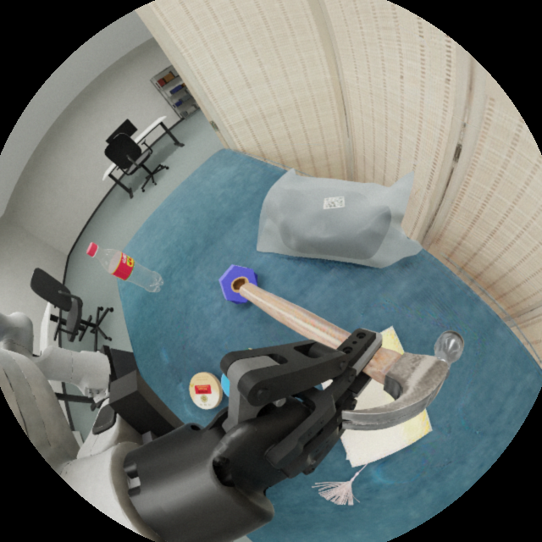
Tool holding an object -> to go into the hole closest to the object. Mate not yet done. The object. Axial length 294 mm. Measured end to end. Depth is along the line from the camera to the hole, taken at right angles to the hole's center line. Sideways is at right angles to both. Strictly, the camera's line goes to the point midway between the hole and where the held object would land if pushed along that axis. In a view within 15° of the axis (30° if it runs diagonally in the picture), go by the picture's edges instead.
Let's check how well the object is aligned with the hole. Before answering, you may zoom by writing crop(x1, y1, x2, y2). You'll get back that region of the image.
crop(200, 230, 300, 330)
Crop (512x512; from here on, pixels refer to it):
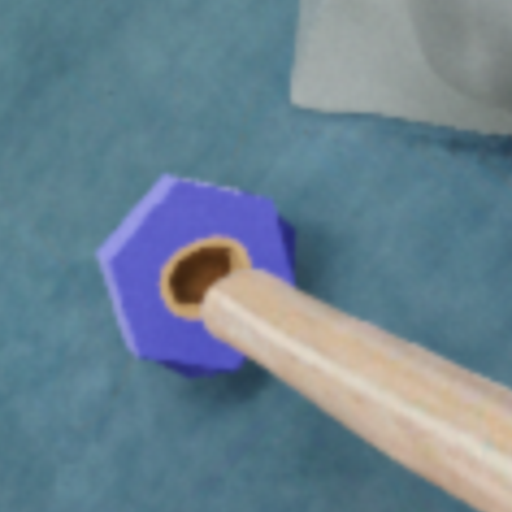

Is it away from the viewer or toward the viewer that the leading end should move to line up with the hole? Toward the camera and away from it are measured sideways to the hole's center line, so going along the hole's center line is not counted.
Away

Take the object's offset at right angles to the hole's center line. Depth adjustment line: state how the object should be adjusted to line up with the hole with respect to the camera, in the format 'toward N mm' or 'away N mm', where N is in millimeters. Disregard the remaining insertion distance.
away 6.0 mm

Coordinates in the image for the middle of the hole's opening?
(206, 278)

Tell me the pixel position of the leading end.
(238, 303)

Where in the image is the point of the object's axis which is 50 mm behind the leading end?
(305, 342)

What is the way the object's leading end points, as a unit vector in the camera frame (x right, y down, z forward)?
[-0.47, -0.14, 0.87]

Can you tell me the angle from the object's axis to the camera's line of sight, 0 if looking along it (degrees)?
25°

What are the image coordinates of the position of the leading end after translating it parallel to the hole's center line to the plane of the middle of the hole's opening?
(190, 275)
